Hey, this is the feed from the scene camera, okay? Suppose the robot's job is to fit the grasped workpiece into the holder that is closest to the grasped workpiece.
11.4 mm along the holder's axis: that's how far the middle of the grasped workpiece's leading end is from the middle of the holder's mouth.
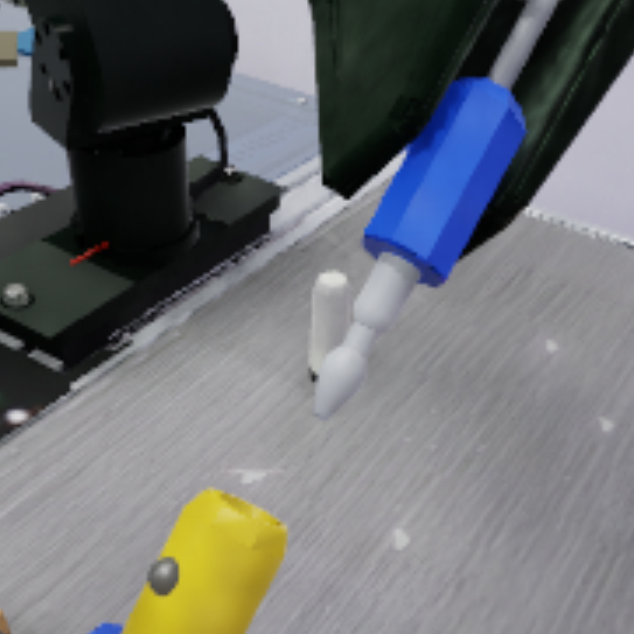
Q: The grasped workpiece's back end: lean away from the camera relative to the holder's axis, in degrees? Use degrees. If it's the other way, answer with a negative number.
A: 0
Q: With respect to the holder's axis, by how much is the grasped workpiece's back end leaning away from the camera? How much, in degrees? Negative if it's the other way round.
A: 0
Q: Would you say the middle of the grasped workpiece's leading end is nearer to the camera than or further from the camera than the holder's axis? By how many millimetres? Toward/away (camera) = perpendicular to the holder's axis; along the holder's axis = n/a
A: Unclear from this view: somewhere between 10.0 mm nearer and 5.0 mm further. I'd look again from closer, or from another side.
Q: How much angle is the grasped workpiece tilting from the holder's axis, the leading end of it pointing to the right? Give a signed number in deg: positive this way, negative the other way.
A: -1
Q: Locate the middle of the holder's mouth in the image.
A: (247, 509)
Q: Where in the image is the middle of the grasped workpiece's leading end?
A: (318, 418)
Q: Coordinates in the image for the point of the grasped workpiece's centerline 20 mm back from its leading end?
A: (416, 236)
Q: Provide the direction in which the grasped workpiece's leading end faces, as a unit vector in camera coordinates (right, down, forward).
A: [-0.47, 0.88, 0.02]
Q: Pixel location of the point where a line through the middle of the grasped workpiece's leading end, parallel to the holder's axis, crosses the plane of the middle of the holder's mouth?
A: (265, 521)
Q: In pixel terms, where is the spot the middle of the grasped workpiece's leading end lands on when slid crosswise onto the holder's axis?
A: (298, 408)
